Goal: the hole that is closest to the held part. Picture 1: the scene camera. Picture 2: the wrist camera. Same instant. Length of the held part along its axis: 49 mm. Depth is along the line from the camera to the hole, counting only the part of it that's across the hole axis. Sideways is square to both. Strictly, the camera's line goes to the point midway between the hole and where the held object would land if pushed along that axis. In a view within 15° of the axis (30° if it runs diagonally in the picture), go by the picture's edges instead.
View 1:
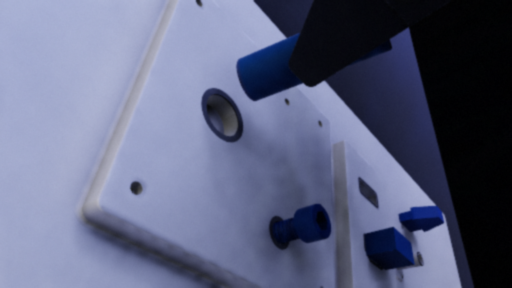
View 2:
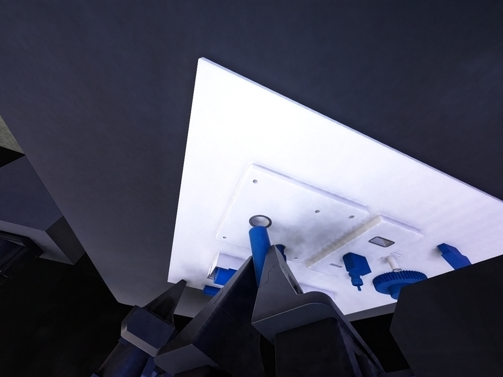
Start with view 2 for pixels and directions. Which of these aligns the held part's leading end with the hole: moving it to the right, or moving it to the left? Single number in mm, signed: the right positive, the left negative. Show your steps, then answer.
Leading end at (257, 230), hole at (260, 222)
Gap along the axis ≈ 14.6 mm
Pushed straight in, it lands at (258, 217)
Its miss has a component of 1.9 px to the left
Scale that way ≈ 1.05 px/mm
Offset = 1.9 / 1.05 = 1.8 mm
So: 1.8
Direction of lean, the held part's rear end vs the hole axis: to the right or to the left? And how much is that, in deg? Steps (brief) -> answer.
Leading end at (257, 230)
20 mm back along its center line: (262, 252)
If it were straight, that would be at (255, 252)
The difference has a component of 6.2 px to the right
At about 1.27 px/mm, that's 6.2 / 1.27 = 4.9 mm
Its rear end leans asin(4.9 / 20) = 14° that way, so its leading end points to the left
So: 14° right
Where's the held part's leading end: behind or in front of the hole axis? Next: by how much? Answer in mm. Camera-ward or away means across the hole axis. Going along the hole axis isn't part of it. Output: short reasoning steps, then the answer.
View 2: leading end at (257, 230), hole at (260, 222)
View 1: leading end at (246, 80), hole at (223, 114)
Let g be the gap along the axis, d the offset away from view 2's camera, and s the offset to the right in view 2
s ≈ -1.8 mm
In view 2 it looks 7.6 mm out along the axis: 0.8 g + 0.6 d = 7.6
In view 1 it looks 13.3 mm out along the axis: 0.81 g - 0.33 d + 0.48 s = 13.3
Solving: g = 14.7 mm, d = -6.9 mm
So: 6.9 mm in front
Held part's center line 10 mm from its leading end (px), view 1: (271, 70)
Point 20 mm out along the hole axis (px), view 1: (264, 92)
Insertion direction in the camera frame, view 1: [-0.76, 0.35, 0.55]
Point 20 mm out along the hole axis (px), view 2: (259, 240)
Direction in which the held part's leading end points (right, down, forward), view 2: [-0.15, -0.66, 0.74]
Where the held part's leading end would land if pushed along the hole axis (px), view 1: (218, 97)
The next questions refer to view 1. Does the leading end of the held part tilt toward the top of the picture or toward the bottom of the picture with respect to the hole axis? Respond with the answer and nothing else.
Up
